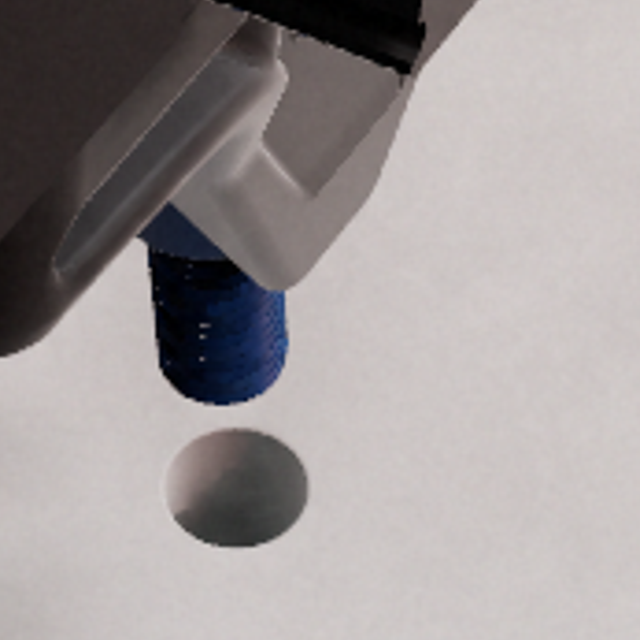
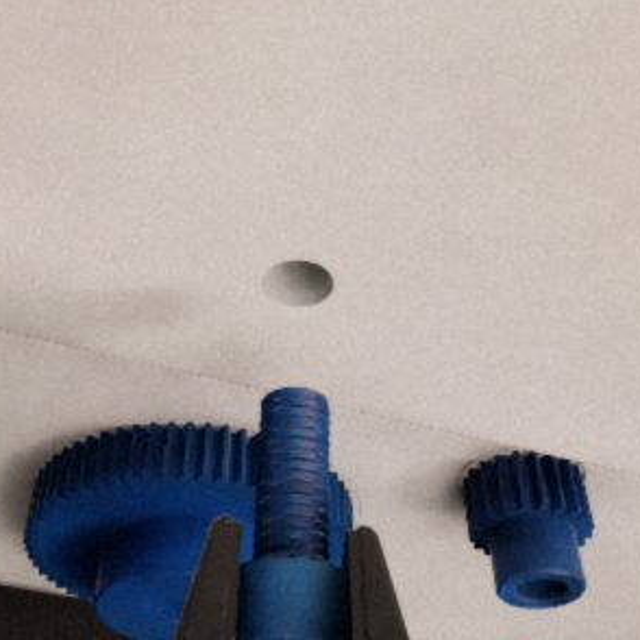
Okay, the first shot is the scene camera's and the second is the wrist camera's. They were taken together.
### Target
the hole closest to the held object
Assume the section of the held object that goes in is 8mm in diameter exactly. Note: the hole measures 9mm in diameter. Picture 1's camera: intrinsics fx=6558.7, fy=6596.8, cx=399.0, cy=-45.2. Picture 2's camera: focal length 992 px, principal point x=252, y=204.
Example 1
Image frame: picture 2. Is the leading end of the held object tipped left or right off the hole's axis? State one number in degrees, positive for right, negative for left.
1
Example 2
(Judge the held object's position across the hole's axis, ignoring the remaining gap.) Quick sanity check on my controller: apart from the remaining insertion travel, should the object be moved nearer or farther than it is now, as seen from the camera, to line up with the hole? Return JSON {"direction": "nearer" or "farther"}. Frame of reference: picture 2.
{"direction": "nearer"}
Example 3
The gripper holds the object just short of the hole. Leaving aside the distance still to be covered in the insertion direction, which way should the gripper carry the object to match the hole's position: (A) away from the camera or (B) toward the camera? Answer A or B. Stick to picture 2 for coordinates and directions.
B
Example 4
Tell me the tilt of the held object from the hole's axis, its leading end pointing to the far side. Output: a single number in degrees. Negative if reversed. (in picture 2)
-4
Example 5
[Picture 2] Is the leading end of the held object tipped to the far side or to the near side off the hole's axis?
Near side
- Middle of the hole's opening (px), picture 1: x=235, y=487
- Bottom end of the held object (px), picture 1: x=223, y=355
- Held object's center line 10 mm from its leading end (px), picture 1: x=215, y=266
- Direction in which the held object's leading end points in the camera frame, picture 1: [0.02, 0.58, 0.81]
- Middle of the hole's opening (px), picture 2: x=297, y=285
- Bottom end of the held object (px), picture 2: x=295, y=404
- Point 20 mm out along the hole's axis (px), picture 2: x=296, y=422
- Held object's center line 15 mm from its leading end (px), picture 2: x=291, y=530
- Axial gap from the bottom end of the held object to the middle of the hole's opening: 16 mm
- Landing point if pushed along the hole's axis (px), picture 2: x=296, y=294
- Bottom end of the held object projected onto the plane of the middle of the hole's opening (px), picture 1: x=222, y=508
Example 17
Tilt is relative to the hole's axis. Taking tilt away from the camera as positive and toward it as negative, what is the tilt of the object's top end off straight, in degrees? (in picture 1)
-3°
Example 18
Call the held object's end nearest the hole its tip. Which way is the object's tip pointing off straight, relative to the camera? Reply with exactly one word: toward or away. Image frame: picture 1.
away
